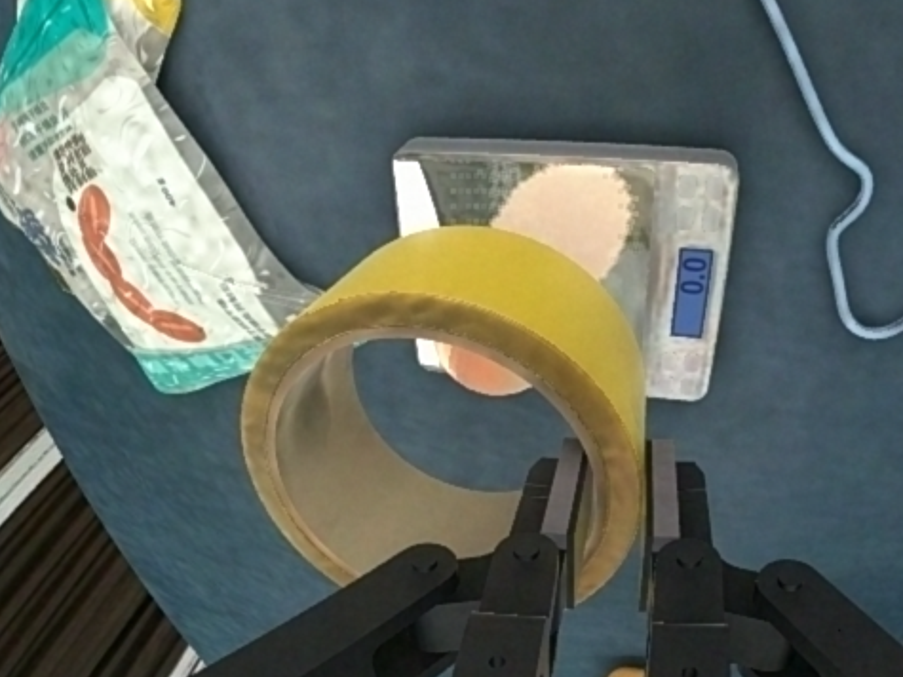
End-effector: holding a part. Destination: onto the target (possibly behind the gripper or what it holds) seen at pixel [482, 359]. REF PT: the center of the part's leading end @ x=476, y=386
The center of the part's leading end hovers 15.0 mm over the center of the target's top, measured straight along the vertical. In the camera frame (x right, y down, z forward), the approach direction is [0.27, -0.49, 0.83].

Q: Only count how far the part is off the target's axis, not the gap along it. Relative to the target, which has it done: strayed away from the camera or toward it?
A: toward
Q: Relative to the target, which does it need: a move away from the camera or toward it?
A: away
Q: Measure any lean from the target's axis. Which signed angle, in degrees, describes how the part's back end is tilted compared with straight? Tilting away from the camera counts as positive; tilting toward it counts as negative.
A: -13°
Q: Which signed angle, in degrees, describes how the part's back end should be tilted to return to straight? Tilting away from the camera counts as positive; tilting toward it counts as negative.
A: +13°
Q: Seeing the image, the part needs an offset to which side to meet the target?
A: The left
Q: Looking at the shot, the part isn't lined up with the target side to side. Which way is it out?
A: Right
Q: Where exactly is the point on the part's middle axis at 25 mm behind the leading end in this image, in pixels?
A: x=455, y=430
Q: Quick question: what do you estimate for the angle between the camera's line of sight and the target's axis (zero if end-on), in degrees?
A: 43°
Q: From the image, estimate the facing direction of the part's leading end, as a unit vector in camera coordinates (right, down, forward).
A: [0.20, -0.31, 0.93]
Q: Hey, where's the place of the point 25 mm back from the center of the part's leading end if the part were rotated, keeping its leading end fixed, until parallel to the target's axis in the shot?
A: x=449, y=443
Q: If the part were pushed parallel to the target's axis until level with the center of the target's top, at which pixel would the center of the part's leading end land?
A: x=489, y=356
